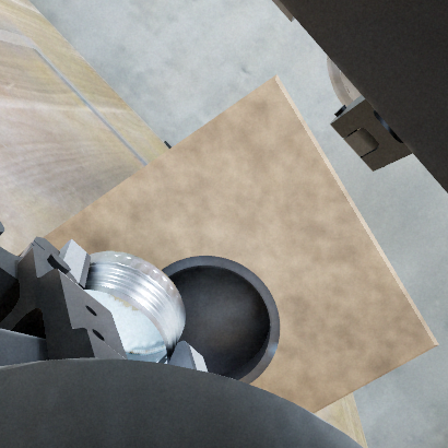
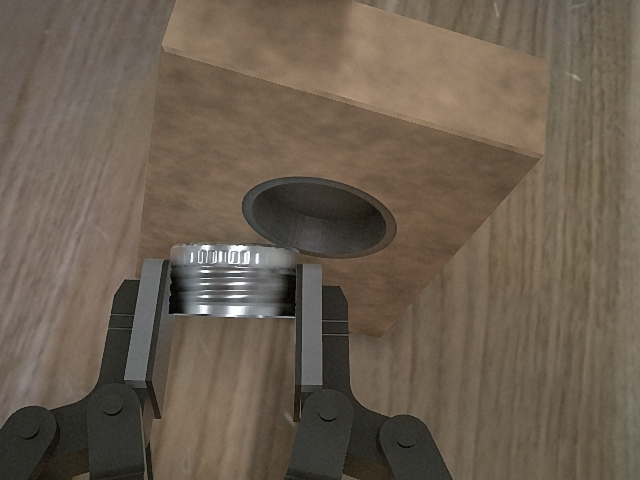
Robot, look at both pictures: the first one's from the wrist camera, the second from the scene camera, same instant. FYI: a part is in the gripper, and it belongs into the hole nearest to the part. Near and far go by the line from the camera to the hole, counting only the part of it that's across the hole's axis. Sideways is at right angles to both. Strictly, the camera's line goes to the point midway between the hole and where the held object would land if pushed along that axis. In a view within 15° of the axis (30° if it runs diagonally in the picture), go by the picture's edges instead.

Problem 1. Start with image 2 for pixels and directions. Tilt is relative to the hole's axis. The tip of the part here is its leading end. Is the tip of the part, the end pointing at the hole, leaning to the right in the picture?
No
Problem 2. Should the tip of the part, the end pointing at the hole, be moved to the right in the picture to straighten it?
Yes
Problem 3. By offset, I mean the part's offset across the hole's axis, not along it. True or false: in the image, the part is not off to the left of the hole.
False
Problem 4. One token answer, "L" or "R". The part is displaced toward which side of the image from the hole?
L
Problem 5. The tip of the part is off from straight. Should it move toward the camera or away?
away
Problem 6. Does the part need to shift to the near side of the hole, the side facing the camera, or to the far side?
near
